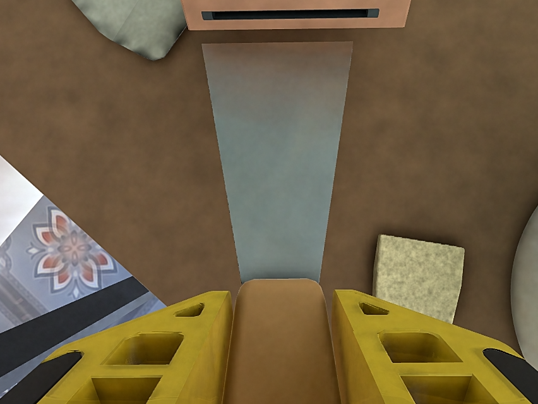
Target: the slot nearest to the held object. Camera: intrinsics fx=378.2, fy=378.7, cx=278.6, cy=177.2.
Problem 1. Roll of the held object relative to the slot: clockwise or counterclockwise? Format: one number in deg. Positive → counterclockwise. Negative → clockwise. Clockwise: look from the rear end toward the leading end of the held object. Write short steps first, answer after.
Across its leading end, its midline runs from [202, 45] to [352, 42]
Matched to the slot, that would run from [202, 47] to [353, 40]
So it's rolled about 2° clockwise
=> -2
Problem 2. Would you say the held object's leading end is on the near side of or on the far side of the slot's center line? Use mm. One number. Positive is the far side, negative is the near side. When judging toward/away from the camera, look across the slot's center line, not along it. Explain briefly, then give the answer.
Leading end at [277, 43], slot at [288, 14]
Gap along the axis ≈ 8.9 mm
Pushed straight in, it lands at [278, 30]
Its miss has a component of 17.2 px to the far side
Scale that way ≈ 2.2 px/mm
Offset = 17.2 / 2.2 = 7.8 mm
=> 7.8
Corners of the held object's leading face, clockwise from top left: [201, 43], [353, 40], [352, 44], [202, 47]
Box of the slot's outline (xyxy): [211, 9, 368, 19]
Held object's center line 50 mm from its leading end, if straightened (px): [269, 136]
